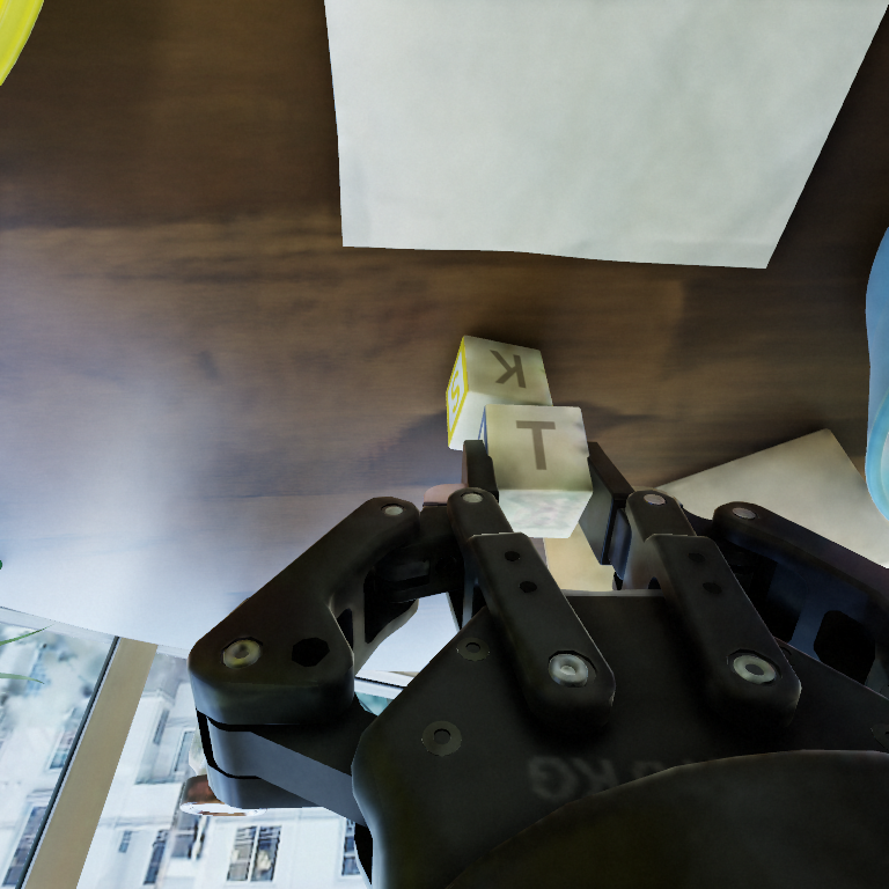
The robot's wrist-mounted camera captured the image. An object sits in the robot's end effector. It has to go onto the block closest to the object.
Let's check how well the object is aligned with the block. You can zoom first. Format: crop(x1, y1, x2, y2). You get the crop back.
crop(450, 320, 700, 570)
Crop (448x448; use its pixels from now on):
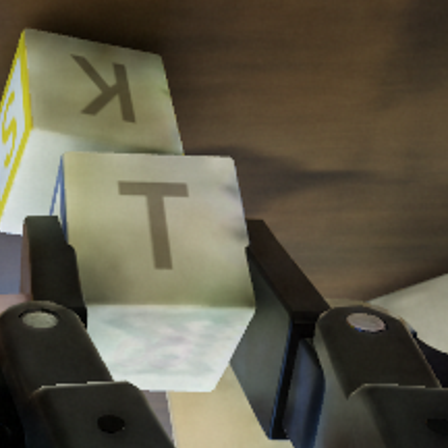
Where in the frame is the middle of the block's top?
[87, 196]
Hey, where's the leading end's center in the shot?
[131, 203]
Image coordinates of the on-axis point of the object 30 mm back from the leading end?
[148, 349]
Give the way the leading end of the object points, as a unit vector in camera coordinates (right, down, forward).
[-0.01, -0.81, 0.58]
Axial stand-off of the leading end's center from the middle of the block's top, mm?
5.2 mm
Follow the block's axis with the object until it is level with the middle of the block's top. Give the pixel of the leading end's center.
[128, 183]
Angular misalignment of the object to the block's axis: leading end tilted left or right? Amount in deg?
right, 1.2 degrees
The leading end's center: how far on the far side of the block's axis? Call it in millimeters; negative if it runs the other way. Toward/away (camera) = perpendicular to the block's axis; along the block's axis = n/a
-2.0
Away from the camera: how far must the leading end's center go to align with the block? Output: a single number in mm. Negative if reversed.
2.0
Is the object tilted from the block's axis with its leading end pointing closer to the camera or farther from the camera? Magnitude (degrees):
closer, 6.2 degrees
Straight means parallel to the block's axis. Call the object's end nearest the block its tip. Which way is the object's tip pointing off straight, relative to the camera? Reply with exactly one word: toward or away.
toward
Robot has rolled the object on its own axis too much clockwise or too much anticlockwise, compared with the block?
anticlockwise
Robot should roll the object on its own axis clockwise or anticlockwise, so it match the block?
clockwise
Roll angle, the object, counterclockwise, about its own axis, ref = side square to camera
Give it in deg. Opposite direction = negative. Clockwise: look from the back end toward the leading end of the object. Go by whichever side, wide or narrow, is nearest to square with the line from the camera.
-14.6
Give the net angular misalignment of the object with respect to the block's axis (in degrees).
6.3 degrees
